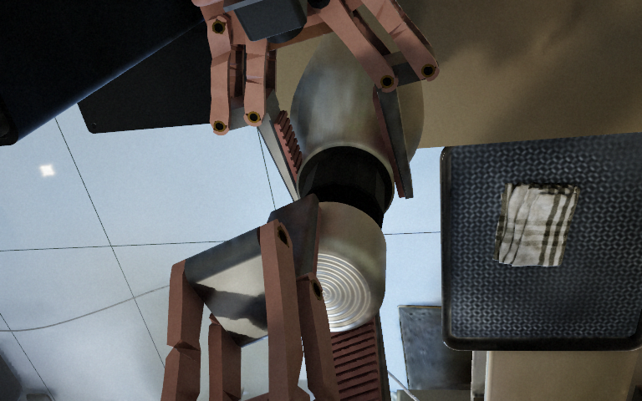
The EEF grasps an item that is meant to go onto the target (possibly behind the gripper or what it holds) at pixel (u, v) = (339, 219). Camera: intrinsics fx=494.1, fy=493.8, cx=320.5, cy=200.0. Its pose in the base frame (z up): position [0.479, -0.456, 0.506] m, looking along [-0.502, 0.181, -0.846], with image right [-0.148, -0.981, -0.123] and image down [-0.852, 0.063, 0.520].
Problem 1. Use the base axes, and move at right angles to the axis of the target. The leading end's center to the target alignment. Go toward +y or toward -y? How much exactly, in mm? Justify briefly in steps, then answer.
Move to the right ≈ 0.4 mm, along [-0.26, -0.96, 0.00]
Move further from the camera ≈ -1.8 mm, along [-0.96, 0.26, 0.00]
y: 0.4 × -0.96 + -1.8 × 0.26 = -0.9 mm
Final answer: 0.9 mm -y
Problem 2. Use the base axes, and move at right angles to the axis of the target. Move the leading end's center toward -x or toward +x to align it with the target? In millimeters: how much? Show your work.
Move to the right ≈ 0.4 mm, along [-0.26, -0.96, 0.00]
Move further from the camera ≈ -1.8 mm, along [-0.96, 0.26, 0.00]
x: 0.4 × -0.26 + -1.8 × -0.96 = 1.6 mm
Final answer: 1.6 mm +x
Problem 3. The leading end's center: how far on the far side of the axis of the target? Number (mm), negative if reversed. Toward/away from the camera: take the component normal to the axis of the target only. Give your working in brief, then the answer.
Leading end at (334, 244), target at (339, 219)
Gap along the axis ≈ 17.6 mm
Pushed straight on, it lands at (338, 222)
Its miss has a component of 3.2 px further from the camera
Scale that way ≈ 1.81 px/mm
Offset = 3.2 / 1.81 = 1.8 mm
Final answer: 1.8
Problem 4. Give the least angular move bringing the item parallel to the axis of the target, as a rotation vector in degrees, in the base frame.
[4, 1, 0]
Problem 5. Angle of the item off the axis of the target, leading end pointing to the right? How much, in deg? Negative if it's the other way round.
4
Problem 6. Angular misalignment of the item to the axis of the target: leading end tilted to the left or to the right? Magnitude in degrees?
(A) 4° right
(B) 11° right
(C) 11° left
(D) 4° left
A
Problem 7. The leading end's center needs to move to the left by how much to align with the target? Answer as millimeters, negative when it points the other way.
-0.4
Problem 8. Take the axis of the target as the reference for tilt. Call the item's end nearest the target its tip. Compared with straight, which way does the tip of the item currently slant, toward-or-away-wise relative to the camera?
Toward the camera
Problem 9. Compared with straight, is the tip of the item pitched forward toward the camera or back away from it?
The tip is pitched forward toward the camera.
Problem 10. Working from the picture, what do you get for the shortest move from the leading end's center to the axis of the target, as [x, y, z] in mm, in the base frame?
[1.6, -0.8, 0.0]
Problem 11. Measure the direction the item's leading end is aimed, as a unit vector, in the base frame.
[0.01, -0.07, -1.00]
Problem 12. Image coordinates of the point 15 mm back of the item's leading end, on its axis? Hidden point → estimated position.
(328, 267)
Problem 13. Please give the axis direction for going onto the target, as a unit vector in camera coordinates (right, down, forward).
[0.12, -0.52, 0.85]
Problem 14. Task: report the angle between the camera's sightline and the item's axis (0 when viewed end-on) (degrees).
39
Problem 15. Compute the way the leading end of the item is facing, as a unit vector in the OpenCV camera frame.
[0.19, -0.53, 0.82]
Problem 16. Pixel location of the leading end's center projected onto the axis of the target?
(336, 241)
